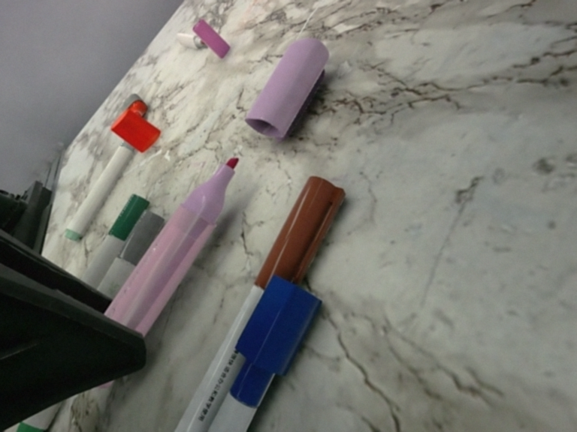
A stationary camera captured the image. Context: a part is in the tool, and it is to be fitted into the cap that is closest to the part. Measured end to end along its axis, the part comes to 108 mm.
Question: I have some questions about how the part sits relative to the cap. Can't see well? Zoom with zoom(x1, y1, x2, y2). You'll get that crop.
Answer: zoom(190, 60, 350, 220)
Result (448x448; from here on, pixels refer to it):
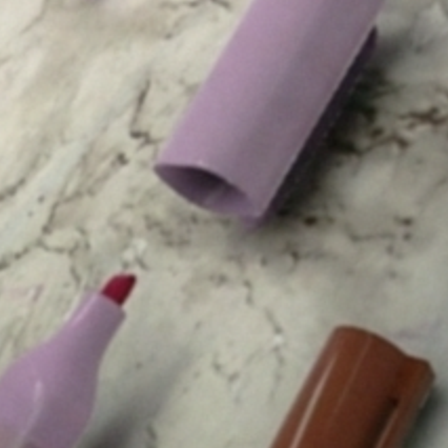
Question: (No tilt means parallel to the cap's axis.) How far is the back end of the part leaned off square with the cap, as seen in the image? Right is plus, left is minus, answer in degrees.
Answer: -2.9°
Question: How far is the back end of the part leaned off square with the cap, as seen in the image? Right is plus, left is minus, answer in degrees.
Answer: -2.9°
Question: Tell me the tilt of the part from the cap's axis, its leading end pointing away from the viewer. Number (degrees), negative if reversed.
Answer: 1.2
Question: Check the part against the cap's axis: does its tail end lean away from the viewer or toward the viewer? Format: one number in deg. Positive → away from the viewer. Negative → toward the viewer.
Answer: -1.2
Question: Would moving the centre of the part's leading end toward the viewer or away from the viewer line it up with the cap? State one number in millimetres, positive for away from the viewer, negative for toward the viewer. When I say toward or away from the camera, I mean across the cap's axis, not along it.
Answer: -3.0
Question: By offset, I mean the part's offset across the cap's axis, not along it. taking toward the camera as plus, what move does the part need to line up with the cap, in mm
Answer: +3.0 mm
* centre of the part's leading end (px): (129, 273)
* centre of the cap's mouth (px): (206, 190)
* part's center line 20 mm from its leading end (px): (60, 376)
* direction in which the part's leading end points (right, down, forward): [0.53, -0.84, 0.14]
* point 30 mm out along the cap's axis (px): (111, 350)
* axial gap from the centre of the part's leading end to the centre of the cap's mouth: 17.5 mm
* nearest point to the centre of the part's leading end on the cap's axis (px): (151, 283)
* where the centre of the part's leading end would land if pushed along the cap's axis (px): (183, 182)
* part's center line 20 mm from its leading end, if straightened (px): (66, 380)
